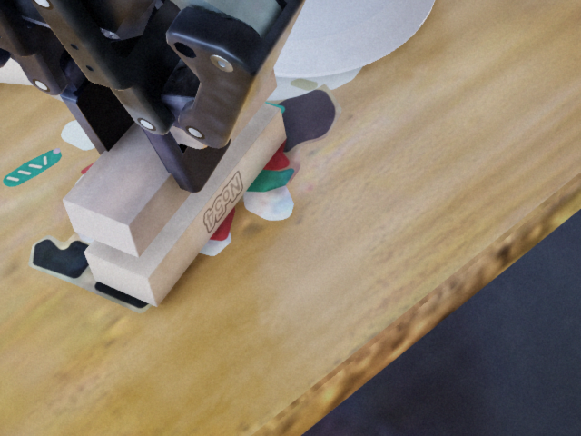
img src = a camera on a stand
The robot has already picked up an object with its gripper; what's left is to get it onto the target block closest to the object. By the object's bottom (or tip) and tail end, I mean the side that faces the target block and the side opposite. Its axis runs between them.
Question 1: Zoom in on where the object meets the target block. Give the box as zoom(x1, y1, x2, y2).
zoom(0, 0, 350, 350)
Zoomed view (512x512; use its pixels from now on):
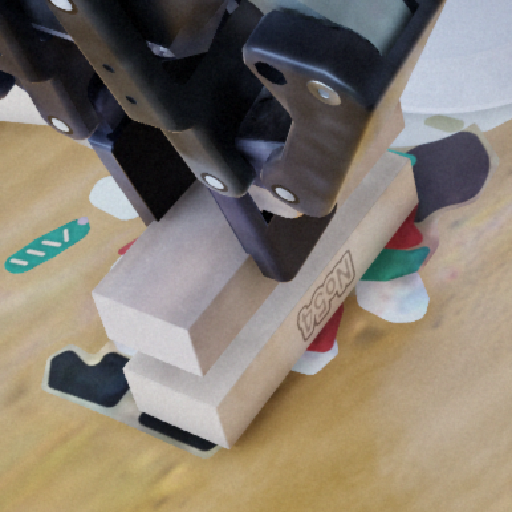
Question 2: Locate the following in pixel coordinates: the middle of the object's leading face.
[261, 229]
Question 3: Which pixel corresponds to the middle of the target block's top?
[270, 260]
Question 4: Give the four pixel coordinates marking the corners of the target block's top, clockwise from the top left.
[319, 124], [412, 157], [215, 410], [119, 369]
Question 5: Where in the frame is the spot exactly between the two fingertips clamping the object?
[247, 219]
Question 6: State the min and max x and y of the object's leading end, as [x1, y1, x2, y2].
[107, 96, 406, 378]
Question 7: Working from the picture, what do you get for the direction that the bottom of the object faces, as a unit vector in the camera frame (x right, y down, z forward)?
[0.14, 0.65, 0.75]
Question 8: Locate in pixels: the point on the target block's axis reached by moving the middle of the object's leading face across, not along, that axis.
[259, 224]
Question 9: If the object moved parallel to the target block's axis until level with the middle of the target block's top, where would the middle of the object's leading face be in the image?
[272, 265]
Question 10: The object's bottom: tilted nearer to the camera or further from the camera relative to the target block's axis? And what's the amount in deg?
nearer, 1°
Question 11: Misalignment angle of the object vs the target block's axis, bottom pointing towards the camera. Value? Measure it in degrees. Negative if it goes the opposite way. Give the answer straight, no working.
1
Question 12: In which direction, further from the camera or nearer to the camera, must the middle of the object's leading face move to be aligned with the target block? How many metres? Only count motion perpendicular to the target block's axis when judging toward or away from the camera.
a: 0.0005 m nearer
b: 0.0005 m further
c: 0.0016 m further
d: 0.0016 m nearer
c
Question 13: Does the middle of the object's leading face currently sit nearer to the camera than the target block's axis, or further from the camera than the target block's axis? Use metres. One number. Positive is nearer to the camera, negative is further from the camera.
0.0016
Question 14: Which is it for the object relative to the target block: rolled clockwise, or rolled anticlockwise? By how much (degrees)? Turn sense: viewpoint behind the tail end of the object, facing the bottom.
0°
